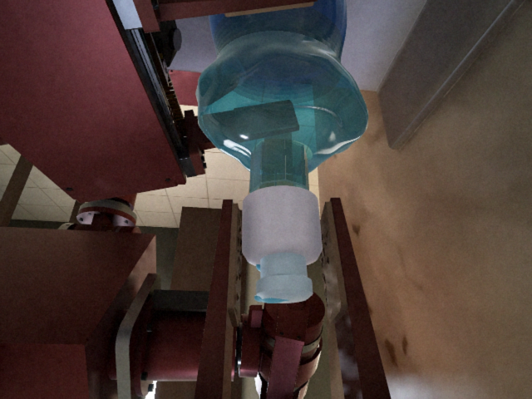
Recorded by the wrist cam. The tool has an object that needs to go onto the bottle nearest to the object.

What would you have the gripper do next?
Shift the object 1.6 mm farther from the camera. Then slide it straight on.
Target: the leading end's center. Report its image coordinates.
[280, 204]
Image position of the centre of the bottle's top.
[279, 194]
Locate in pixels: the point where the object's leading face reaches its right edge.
[318, 203]
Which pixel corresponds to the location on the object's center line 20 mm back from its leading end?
[282, 251]
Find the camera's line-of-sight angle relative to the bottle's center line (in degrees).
61
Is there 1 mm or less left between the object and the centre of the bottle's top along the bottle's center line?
no
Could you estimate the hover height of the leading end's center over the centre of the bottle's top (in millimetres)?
5.4
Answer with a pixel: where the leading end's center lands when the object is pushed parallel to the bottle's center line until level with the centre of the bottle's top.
[280, 192]
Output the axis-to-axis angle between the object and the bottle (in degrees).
1
